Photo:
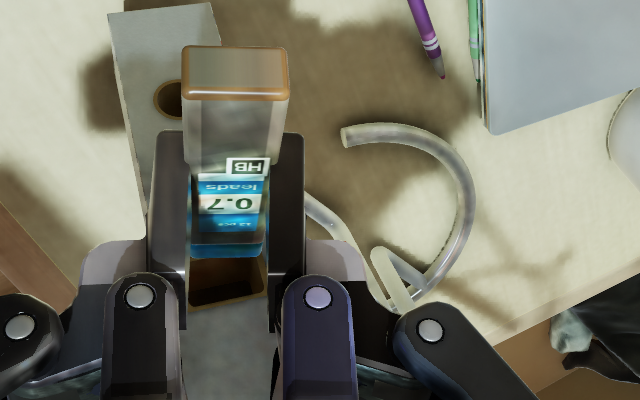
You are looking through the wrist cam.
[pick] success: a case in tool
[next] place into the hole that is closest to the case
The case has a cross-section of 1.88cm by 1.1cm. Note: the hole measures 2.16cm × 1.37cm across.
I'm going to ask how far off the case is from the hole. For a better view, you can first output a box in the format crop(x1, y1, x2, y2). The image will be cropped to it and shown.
crop(100, 80, 370, 350)
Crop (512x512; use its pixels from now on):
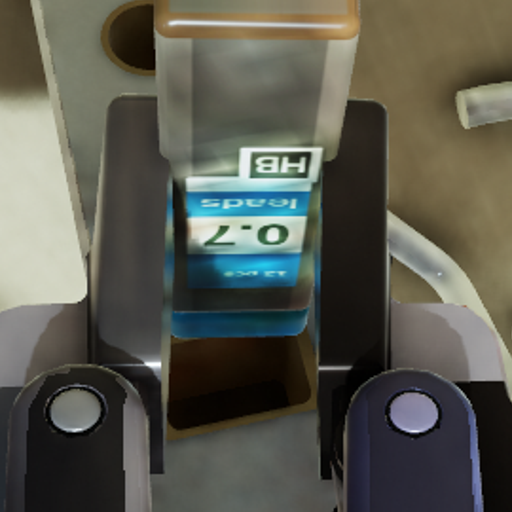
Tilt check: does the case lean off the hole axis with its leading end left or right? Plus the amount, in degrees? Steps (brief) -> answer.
Leading end at [236, 304]
50 mm back along its center line: [248, 112]
If it were straight, that would be at [252, 100]
The difference has a component of 2.5 px left
At about 9.44 px/mm, that's 2.5 / 9.44 = 0.3 mm
Its rear end leans asin(0.3 / 50) = 0° that way
Answer: 0 degrees
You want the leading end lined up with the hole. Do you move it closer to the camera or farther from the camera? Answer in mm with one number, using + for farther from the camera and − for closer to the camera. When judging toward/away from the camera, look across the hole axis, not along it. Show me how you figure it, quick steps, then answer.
Leading end at [236, 304], hole at [232, 374]
Gap along the axis ≈ 20.8 mm
Pushed straight in, it lands at [231, 365]
Its miss has a component of 9.6 px farther from the camera
Scale that way ≈ 6.15 px/mm
Offset = 9.6 / 6.15 = 1.6 mm
Answer: -1.6
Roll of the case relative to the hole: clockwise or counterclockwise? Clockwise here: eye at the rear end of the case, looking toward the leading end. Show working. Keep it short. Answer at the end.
Across its leading end, its midline runs from [167, 306] to [303, 303]
Matched to the hole, that would run from [169, 318] to [301, 291]
So it's rolled about 11° clockwise
Answer: Clockwise
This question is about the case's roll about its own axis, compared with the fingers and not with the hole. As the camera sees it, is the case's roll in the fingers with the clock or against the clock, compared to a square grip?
against the clock
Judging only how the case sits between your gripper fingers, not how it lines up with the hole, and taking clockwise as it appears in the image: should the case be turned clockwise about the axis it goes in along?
Yes
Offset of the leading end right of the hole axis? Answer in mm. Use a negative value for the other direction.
-0.3
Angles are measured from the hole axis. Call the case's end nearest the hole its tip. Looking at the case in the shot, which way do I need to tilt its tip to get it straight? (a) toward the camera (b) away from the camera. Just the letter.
a
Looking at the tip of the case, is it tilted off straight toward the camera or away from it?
Away
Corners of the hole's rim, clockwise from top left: [152, 348], [291, 320], [313, 401], [170, 432]
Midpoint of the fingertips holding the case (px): [246, 157]
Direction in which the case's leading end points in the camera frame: [-0.14, 0.46, 0.88]
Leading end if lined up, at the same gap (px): [237, 315]
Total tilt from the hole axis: 2 degrees
